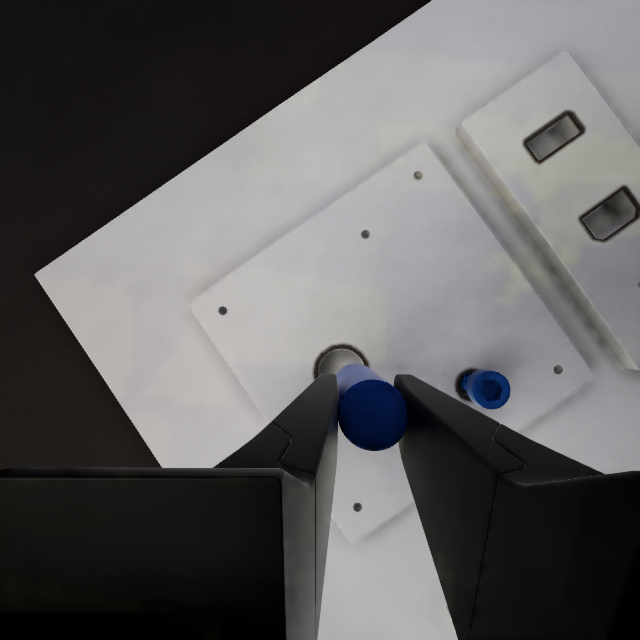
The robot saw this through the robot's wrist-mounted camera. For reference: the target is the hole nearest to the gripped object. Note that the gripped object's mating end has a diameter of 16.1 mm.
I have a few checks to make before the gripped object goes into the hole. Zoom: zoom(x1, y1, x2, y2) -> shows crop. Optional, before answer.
zoom(300, 350, 430, 480)
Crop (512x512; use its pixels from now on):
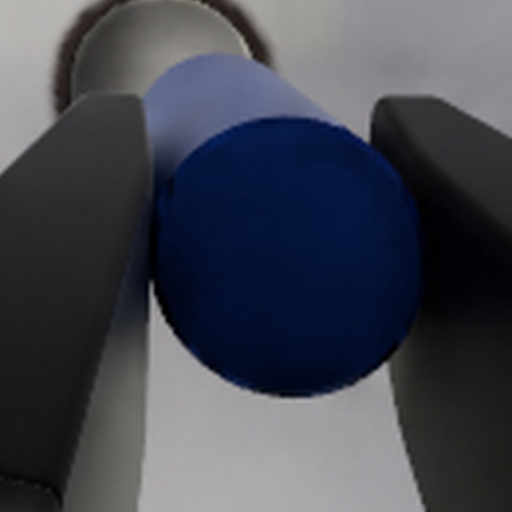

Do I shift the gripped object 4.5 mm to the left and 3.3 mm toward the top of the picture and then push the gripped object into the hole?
Yes. It's already straight, so go ahead.
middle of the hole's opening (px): (163, 88)
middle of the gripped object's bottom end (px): (221, 145)
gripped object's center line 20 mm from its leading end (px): (242, 179)
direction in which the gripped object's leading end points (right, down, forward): [0.01, 0.04, 1.00]

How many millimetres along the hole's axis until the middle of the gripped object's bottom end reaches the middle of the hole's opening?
Unclear from nearly end-on: probably 13 to 29 mm. A side view would settle it.
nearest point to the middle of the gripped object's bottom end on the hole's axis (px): (169, 106)
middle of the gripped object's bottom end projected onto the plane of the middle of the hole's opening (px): (210, 123)
